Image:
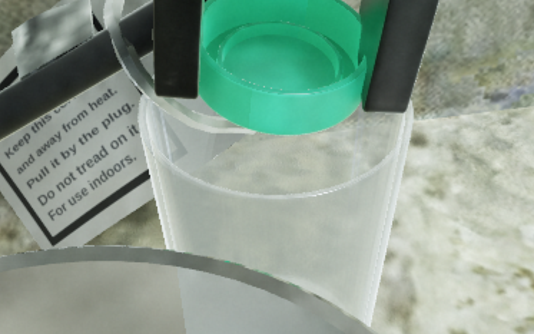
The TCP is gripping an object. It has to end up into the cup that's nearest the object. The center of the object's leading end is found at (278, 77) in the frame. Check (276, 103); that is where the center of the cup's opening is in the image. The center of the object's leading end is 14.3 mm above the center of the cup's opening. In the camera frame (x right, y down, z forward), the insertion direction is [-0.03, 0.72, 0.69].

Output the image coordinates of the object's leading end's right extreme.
(364, 83)
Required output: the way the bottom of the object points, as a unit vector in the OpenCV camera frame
[-0.13, 0.67, 0.73]
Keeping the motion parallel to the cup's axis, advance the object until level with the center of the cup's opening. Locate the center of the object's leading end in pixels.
(278, 140)
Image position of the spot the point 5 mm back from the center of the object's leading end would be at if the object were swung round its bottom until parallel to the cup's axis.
(278, 52)
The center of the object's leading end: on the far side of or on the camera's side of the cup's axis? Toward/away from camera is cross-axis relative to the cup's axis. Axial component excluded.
Camera's side
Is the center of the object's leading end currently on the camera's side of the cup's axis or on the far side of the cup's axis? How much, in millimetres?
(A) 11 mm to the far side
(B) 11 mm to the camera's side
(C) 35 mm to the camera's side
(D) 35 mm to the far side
B
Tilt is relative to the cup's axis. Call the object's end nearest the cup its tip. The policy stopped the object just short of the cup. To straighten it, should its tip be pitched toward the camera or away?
Its tip should be pitched toward the camera.
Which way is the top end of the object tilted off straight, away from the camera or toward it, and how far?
Toward the camera, 4 degrees
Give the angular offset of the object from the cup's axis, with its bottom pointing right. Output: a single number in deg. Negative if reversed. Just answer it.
-6
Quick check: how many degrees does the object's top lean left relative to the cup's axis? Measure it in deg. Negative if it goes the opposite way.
-6
